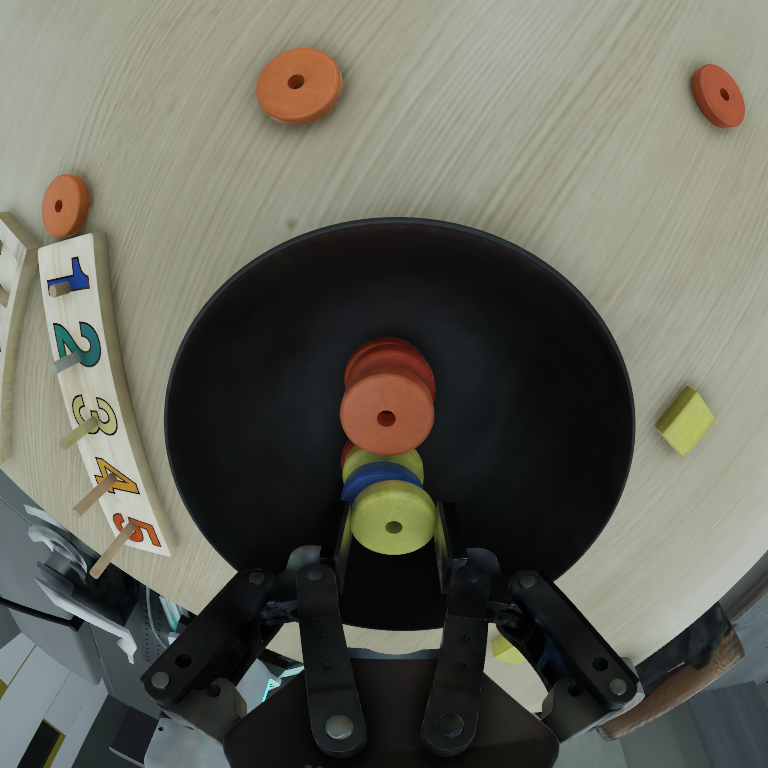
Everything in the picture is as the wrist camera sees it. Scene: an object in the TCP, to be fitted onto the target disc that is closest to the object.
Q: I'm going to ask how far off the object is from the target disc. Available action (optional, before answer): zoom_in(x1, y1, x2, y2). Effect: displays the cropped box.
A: zoom_in(250, 400, 460, 610)
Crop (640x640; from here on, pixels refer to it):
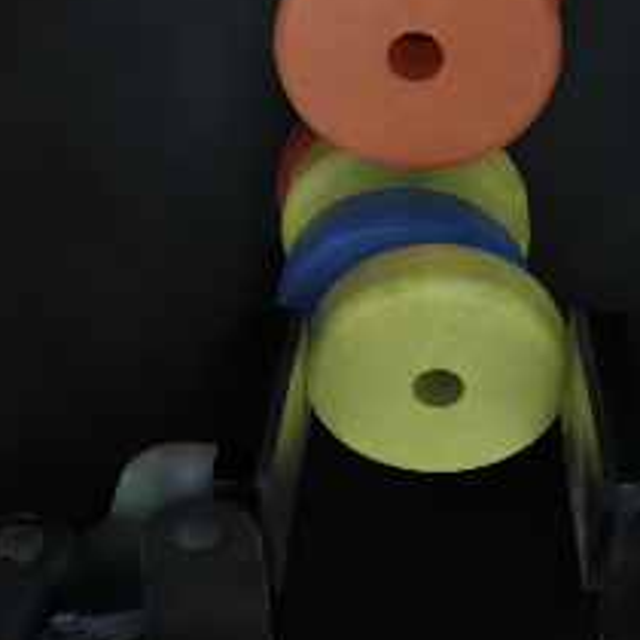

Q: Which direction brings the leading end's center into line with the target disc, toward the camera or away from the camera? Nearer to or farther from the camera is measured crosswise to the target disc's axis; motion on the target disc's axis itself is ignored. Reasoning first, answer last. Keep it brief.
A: Leading end at (437, 341), target disc at (402, 326)
Gap along the axis ≈ 1.3 mm
Pushed straight on, it lands at (437, 335)
Its miss has a component of 6.3 px away from the camera
Scale that way ≈ 5.18 px/mm
Offset = 6.3 / 5.18 = 1.2 mm
Final answer: Toward

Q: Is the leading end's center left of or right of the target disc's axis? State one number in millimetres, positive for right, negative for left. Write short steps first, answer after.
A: Leading end at (437, 341), target disc at (402, 326)
Gap along the axis ≈ 1.3 mm
Pushed straight on, it lands at (437, 335)
Its miss has a component of 35.9 px right
Scale that way ≈ 6.88 px/mm
Offset = 35.9 / 6.88 = 5.2 mm
Final answer: 5.2

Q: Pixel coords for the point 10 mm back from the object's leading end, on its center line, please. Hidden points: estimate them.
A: (436, 386)

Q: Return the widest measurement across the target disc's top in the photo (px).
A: 255 px

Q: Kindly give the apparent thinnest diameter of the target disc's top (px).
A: 193 px

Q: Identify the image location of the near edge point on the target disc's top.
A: (409, 222)

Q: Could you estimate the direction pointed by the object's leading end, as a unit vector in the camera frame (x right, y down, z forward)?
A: [0.03, -0.35, 0.94]

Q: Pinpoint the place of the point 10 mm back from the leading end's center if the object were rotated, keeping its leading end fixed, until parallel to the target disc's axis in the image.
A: (434, 387)

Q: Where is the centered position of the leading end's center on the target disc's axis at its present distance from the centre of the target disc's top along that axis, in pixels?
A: (401, 332)
